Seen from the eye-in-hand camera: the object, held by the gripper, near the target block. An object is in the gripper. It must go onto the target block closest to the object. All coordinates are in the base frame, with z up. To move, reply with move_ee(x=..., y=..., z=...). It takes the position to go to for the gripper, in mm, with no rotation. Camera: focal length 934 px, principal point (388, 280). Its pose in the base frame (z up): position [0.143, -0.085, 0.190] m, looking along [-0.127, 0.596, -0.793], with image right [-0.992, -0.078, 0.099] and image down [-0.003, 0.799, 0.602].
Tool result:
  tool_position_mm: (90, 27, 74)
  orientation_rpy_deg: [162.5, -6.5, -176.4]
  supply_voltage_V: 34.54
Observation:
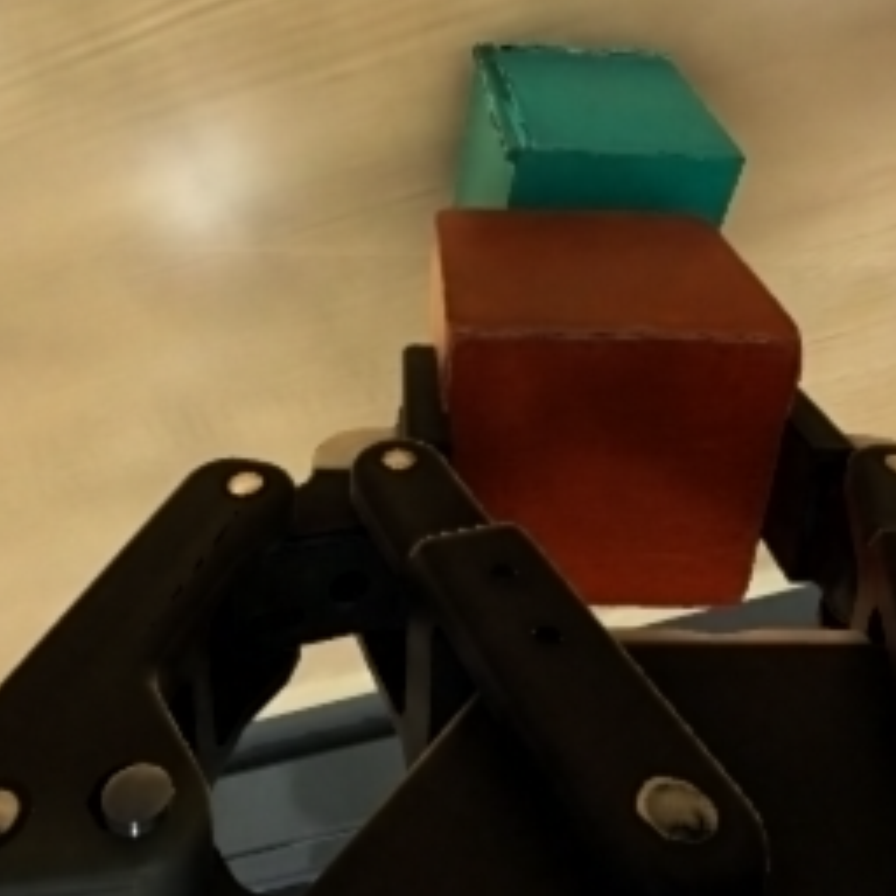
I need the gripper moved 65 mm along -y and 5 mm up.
move_ee(x=90, y=-38, z=79)

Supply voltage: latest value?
34.54 V
